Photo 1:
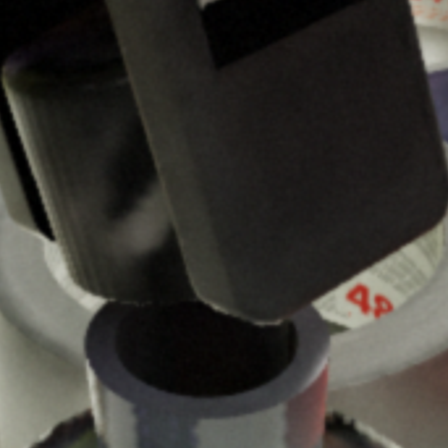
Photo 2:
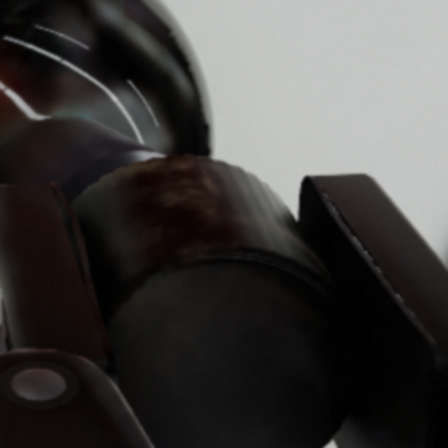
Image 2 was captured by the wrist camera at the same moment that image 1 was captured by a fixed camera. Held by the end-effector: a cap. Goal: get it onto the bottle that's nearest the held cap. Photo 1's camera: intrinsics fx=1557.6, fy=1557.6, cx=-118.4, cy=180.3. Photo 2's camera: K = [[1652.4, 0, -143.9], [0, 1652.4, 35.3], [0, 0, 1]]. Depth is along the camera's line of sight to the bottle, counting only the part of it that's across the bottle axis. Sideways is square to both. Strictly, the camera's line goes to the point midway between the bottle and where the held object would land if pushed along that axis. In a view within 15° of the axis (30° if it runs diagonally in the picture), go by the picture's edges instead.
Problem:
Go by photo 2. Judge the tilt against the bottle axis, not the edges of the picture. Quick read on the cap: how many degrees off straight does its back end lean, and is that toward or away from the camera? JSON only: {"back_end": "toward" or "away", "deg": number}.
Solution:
{"back_end": "toward", "deg": 7}
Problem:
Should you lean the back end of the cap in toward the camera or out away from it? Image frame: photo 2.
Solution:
away
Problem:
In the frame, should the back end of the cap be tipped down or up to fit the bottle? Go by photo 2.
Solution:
up
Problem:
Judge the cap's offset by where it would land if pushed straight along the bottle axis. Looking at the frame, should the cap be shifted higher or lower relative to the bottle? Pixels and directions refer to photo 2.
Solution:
Lower
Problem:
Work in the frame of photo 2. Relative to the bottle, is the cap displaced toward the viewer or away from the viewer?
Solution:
Toward the viewer
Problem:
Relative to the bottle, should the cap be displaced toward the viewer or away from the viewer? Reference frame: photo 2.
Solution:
Away from the viewer
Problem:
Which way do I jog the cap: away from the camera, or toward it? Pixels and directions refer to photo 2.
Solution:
away
